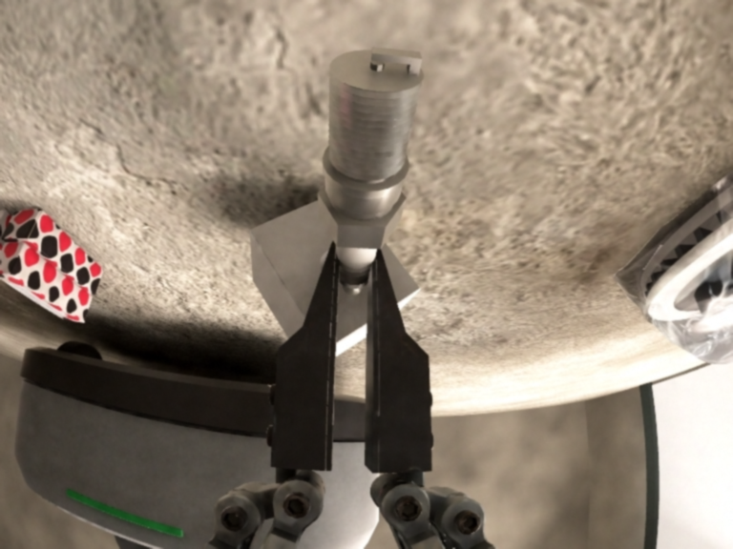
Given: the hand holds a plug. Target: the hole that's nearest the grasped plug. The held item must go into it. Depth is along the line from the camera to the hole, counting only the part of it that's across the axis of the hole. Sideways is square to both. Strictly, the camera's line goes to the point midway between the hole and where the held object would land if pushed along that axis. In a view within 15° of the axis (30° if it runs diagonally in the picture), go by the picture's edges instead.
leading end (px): [352, 287]
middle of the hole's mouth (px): [339, 265]
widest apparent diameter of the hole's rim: 40 px
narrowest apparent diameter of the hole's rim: 34 px
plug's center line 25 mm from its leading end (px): [356, 244]
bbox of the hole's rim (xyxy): [320, 248, 359, 283]
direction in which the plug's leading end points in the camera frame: [-0.08, 0.47, 0.88]
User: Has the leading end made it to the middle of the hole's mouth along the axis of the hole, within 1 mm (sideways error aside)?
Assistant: no
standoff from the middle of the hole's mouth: 15.8 mm
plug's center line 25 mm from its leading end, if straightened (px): [375, 248]
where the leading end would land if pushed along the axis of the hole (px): [342, 305]
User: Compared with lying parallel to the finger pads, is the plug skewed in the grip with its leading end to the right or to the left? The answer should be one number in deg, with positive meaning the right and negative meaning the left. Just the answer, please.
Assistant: 1
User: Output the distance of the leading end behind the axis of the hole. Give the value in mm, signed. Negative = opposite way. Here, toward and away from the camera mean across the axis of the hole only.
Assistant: -14.2
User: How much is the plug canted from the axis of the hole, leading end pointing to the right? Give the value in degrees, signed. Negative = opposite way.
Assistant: 10
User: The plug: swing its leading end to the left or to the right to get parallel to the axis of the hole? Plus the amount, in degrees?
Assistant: 10 degrees left
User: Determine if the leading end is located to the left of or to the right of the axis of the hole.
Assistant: right
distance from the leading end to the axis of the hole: 15.9 mm
